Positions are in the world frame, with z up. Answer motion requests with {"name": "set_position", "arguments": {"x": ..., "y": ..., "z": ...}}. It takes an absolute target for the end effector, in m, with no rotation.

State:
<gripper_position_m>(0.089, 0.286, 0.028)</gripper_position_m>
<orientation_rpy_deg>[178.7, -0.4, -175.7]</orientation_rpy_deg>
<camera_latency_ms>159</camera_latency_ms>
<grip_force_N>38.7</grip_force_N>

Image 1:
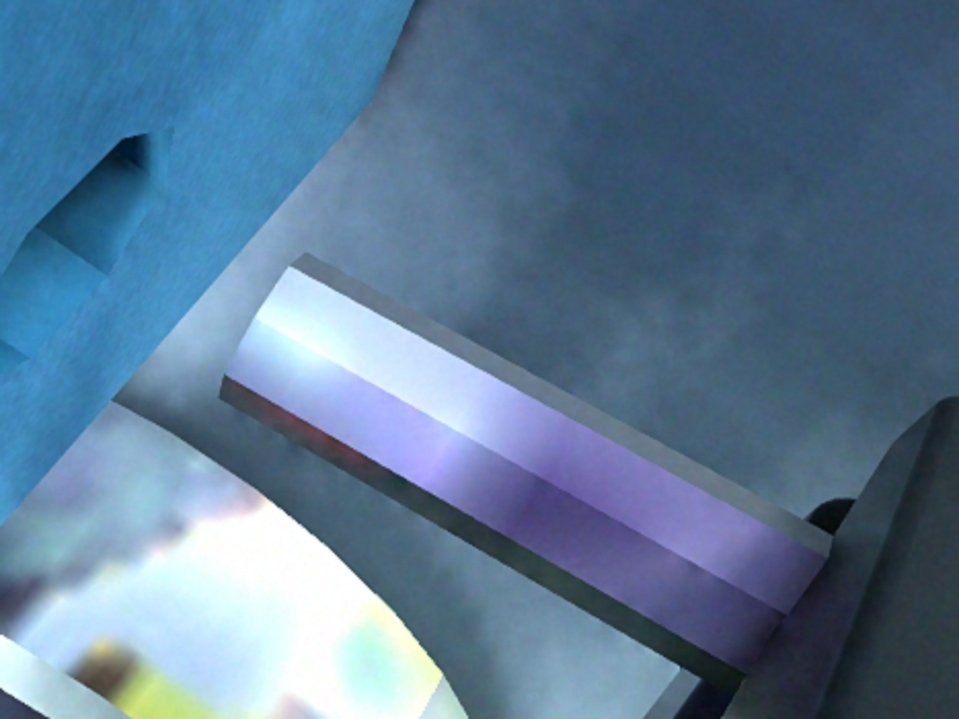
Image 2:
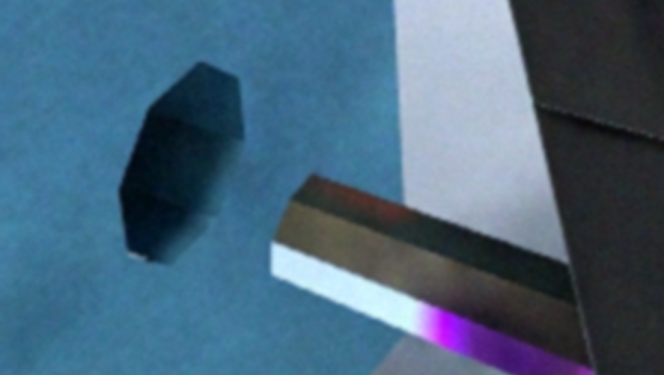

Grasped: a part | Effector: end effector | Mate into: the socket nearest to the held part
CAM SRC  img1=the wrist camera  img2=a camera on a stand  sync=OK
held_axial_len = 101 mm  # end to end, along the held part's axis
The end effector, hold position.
{"name": "set_position", "arguments": {"x": 0.089, "y": 0.286, "z": 0.028}}
